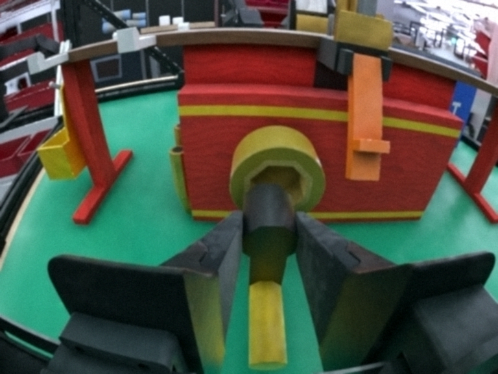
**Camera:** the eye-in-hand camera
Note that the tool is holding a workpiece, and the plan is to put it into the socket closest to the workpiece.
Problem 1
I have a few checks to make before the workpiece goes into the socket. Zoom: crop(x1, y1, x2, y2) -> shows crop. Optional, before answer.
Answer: crop(80, 74, 380, 374)
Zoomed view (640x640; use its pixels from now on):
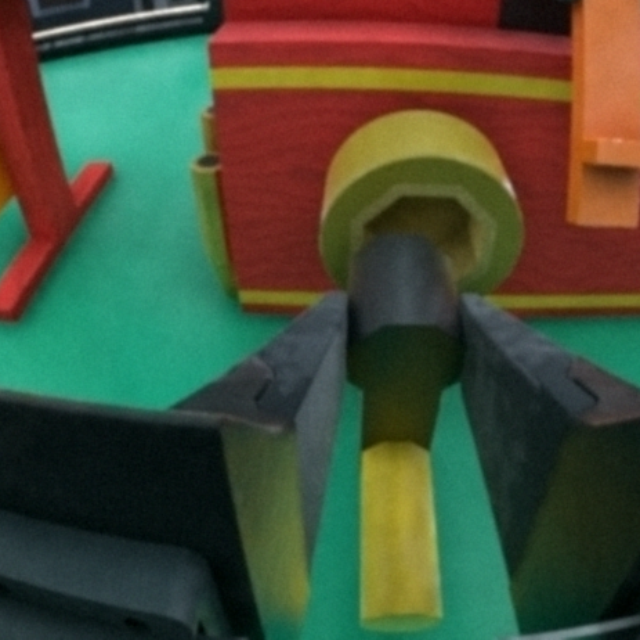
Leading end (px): (398, 273)
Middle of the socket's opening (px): (422, 246)
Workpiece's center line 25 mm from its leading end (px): (405, 358)
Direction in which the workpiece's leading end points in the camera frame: [0.00, -0.58, 0.81]
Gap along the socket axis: 7.0 mm
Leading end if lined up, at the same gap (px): (425, 266)
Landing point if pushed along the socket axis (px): (397, 254)

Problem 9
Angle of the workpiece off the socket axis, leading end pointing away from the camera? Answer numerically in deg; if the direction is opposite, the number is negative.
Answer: 1

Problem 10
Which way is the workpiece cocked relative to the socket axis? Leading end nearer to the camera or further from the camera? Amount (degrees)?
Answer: Further, 1°

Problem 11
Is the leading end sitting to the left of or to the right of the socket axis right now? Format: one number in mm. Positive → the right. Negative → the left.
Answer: -6.1

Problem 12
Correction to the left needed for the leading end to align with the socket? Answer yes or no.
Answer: No

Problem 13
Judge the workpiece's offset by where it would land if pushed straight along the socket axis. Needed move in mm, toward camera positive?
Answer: 1.4 mm

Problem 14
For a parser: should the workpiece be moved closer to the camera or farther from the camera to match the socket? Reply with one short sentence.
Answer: It should be moved closer to the camera.

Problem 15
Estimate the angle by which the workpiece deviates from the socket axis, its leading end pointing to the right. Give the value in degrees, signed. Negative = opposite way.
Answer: -1
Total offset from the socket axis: 6.2 mm
